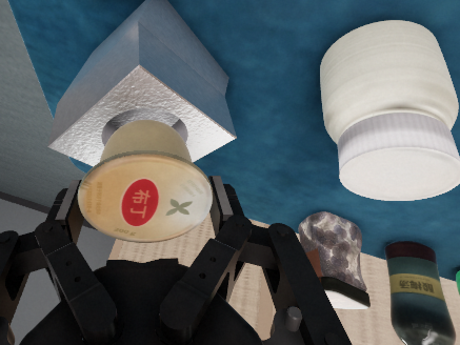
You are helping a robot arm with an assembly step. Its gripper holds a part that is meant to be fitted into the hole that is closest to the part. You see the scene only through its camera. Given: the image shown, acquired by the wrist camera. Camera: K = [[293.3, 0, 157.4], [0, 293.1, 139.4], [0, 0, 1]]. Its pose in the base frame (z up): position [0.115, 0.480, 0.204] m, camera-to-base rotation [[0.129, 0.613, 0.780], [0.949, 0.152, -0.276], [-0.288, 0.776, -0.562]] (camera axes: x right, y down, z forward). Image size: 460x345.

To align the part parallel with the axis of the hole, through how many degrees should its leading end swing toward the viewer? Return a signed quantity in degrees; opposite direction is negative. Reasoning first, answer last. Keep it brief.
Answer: If it were straight, the part would be seen about 53° from end-on
It's seen about 40° from end-on
Its back end leans 53 - 40 = 13° toward the viewer, so its leading end points away from the viewer
Answer: 13
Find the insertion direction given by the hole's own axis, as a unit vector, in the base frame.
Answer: [0.00, -0.34, -0.94]
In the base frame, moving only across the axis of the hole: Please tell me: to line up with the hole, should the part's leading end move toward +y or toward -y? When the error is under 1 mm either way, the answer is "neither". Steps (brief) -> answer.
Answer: Move to the right ≈ -0.5 mm, along [0.14, 0.93, -0.34]
Move away from the viewer ≈ -0.2 mm, along [0.99, -0.13, 0.05]
y: -0.5 × 0.93 + -0.2 × -0.13 = -0.4 mm
Answer: neither
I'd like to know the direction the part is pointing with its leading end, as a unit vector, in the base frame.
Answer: [0.24, -0.34, -0.91]
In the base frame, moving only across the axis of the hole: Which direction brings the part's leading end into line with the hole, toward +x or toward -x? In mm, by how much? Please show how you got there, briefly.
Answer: Move to the right ≈ -0.5 mm, along [0.14, 0.93, -0.34]
Move away from the viewer ≈ -0.2 mm, along [0.99, -0.13, 0.05]
x: -0.5 × 0.14 + -0.2 × 0.99 = -0.3 mm
Answer: 0.3 mm -x
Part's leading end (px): (146, 149)
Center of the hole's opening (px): (145, 138)
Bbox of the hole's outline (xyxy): [101, 107, 187, 162]
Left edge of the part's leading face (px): (108, 150)
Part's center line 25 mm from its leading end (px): (146, 174)
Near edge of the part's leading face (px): (145, 118)
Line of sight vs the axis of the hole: 51°
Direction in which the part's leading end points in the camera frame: [-0.03, -0.61, 0.79]
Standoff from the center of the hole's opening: 10.1 mm
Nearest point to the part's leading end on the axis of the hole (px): (145, 149)
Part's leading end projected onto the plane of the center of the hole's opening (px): (145, 138)
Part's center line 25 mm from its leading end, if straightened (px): (147, 180)
